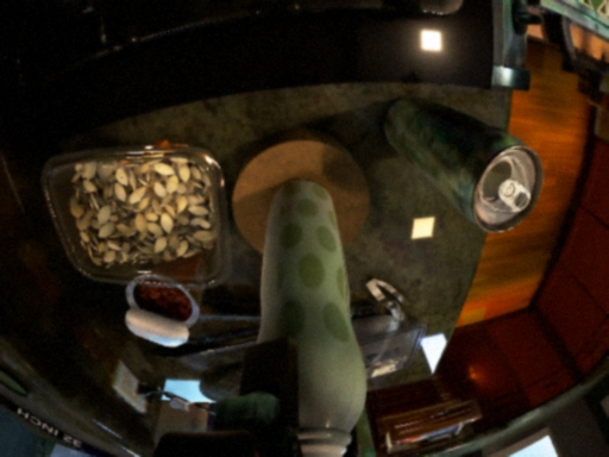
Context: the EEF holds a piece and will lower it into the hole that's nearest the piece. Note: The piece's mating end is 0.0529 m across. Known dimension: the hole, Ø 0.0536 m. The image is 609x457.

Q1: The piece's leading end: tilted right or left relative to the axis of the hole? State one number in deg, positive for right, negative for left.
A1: 2.7
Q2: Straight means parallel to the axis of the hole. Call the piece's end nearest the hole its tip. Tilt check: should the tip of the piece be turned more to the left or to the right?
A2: left
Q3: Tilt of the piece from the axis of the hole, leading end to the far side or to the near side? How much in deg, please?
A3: Near side, 1.9°
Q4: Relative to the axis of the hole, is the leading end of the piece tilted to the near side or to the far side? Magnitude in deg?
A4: Near side, 1.9°
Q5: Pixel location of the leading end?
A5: [301, 207]
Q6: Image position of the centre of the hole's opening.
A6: [301, 208]
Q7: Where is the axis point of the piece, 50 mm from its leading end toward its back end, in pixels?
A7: [302, 243]
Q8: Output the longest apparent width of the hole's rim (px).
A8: 62 px
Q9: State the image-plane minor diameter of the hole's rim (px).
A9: 55 px
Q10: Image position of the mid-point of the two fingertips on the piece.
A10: [303, 366]
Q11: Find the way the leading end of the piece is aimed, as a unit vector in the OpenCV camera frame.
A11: [-0.02, -0.56, 0.83]
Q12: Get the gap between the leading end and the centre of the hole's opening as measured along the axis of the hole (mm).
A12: 4.1 mm
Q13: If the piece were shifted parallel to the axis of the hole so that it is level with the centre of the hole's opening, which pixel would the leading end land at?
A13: [301, 205]
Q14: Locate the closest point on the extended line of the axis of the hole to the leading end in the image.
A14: [301, 210]
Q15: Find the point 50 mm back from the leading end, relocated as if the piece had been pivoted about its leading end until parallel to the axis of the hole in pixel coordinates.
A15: [306, 241]
